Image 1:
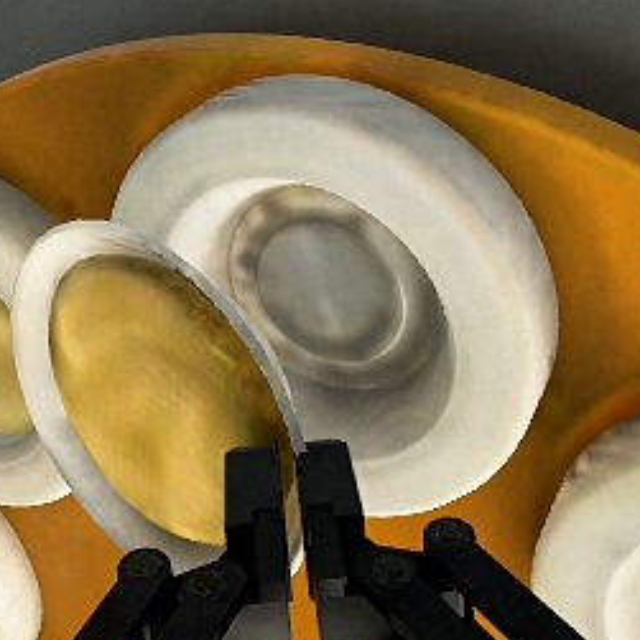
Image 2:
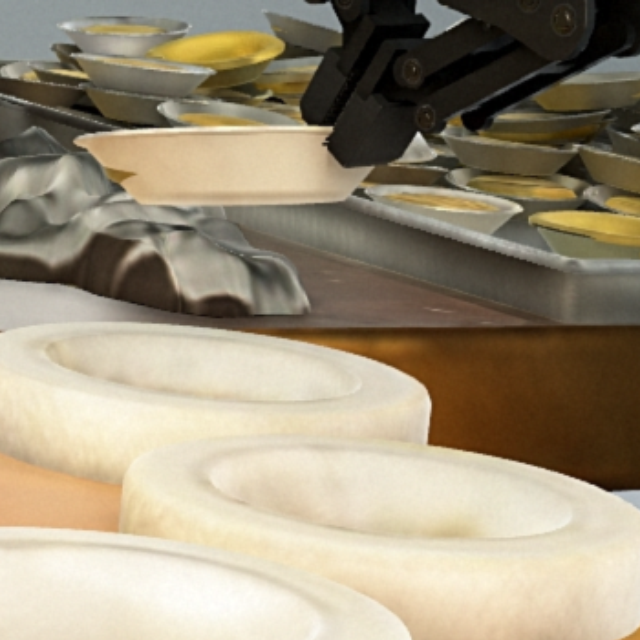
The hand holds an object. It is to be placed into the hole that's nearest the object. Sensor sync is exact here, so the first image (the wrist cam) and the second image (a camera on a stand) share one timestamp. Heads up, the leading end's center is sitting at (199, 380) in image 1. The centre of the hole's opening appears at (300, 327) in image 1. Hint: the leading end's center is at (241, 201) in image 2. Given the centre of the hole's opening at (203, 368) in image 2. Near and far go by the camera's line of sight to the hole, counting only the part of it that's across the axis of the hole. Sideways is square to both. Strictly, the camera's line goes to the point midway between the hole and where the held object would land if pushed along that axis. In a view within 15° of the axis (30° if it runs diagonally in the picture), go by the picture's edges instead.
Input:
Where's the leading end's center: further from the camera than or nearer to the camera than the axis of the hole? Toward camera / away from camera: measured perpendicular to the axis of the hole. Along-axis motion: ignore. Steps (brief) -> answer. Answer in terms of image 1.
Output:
Image 1: leading end at (199, 380), hole at (300, 327)
Image 2: leading end at (241, 201), hole at (203, 368)
Let g be the gap along the axis, d the offset away from image 1's camera, and s the offset to the right in image 1
s ≈ -7.5 mm
In image 1 it looks 20.4 mm out along the axis: 0.66 g + 0.75 d + 0.02 s = 20.4
In image 2 it looks 38.3 mm out along the axis: 0.99 g - 0.02 d - 0.17 s = 38.3
Solving: g = 37.3 mm, d = -5.4 mm
Answer: nearer
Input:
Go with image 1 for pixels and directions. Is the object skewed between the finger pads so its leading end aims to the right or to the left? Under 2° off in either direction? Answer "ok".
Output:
right
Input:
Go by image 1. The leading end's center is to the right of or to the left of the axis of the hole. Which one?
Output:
left
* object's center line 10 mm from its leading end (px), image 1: (161, 405)
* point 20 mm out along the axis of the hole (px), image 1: (256, 375)
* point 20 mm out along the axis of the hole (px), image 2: (212, 281)
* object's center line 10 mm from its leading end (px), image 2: (241, 157)
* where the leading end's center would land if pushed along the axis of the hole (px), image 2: (225, 364)
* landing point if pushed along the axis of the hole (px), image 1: (290, 289)
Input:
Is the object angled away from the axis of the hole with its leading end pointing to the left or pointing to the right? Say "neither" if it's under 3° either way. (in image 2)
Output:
right
